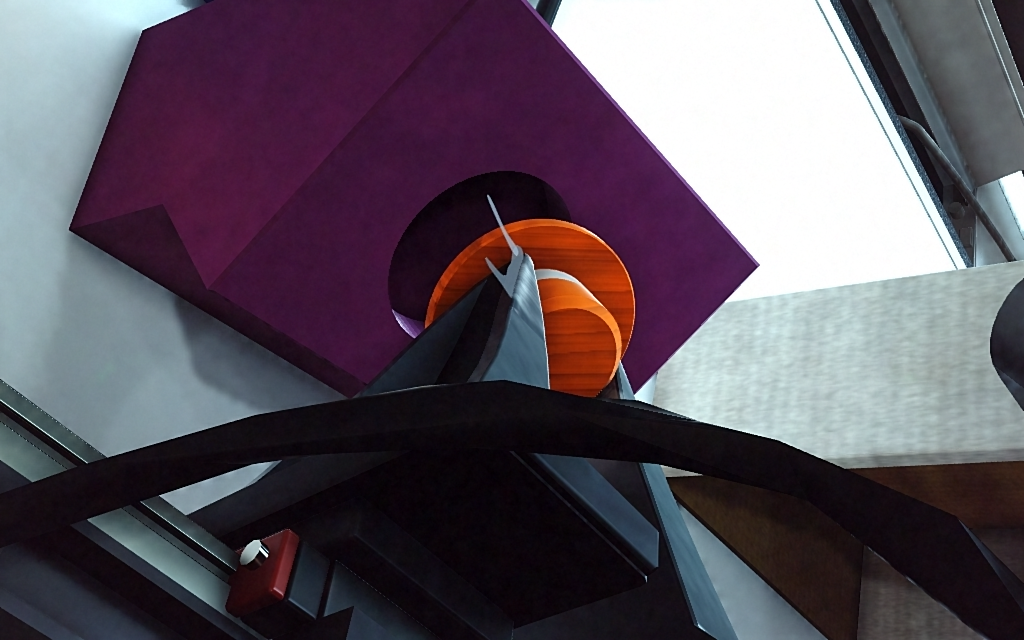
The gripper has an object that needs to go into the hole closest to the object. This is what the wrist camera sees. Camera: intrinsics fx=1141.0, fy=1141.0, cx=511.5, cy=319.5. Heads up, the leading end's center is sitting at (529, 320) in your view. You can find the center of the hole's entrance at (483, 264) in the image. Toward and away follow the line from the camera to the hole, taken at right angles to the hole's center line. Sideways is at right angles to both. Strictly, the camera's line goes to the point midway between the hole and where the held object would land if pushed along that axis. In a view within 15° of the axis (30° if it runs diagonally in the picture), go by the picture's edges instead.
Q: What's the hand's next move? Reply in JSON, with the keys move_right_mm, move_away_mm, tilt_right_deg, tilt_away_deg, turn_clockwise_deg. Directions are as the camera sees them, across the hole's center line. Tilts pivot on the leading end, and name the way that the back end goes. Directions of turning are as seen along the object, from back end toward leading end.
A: {"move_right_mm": 0.5, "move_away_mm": 0.8, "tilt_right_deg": 1, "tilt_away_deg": 14, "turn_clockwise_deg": 0}
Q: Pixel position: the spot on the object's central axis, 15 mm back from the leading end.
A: (560, 358)
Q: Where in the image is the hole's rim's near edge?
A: (429, 202)
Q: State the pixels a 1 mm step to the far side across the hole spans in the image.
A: 4.2
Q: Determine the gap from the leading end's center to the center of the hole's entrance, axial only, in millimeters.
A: 19.1 mm
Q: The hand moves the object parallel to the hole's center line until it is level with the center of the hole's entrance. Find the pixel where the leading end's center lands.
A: (479, 263)
